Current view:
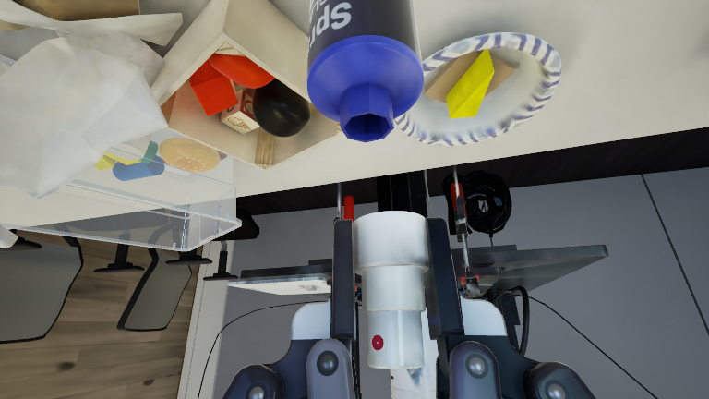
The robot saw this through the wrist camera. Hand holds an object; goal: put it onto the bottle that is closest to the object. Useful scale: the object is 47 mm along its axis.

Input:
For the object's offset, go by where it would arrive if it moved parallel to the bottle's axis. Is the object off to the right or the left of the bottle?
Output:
It's off to the right.
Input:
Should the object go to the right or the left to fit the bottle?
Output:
It should go to the left.
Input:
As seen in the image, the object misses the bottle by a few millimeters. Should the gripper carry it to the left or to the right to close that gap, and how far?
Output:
To the left, 6 mm
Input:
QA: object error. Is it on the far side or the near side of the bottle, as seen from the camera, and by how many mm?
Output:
Far side, 4 mm
